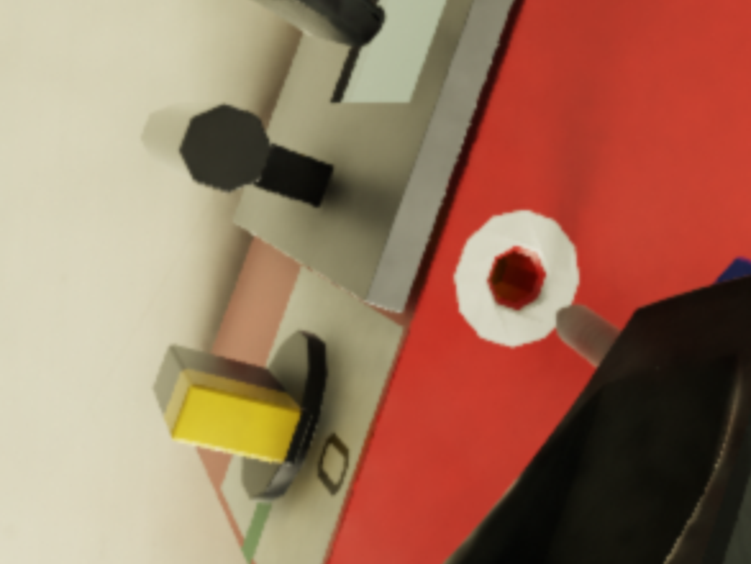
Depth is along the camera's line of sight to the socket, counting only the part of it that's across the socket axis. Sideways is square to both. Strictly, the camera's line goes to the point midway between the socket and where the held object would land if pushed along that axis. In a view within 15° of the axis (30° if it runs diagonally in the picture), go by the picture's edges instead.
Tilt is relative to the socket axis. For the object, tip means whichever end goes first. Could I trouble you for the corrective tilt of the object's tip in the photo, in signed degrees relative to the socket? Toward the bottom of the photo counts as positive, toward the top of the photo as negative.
+7°
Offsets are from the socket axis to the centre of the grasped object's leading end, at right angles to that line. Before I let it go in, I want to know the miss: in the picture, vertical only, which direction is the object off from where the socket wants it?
Down
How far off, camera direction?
7.3 mm too far from the camera.
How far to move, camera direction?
7.3 mm toward the camera.
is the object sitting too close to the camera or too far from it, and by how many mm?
too far from the camera, 7.3 mm
